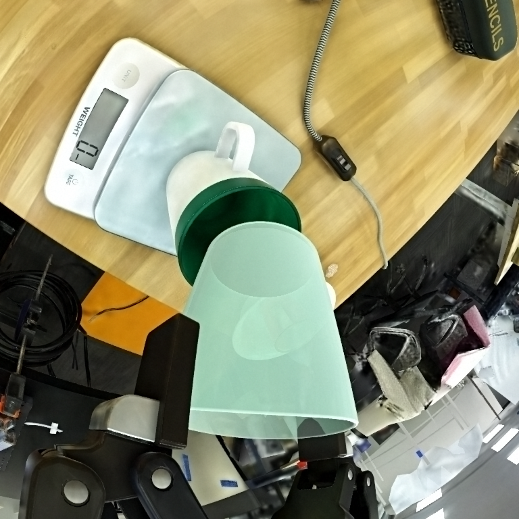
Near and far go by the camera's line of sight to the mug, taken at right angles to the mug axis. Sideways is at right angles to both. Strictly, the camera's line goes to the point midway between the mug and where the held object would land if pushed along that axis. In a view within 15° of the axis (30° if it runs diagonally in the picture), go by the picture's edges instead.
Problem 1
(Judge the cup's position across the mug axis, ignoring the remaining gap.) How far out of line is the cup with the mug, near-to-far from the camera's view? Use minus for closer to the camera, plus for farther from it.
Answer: +1.9 mm

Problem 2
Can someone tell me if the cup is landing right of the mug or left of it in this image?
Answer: It's landing right of it.

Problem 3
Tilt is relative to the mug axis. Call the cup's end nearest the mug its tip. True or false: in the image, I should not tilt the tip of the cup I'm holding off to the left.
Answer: False

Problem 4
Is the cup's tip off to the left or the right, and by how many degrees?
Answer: The right, 27.2°

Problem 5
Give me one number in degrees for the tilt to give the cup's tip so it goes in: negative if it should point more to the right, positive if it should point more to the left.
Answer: +27.2°
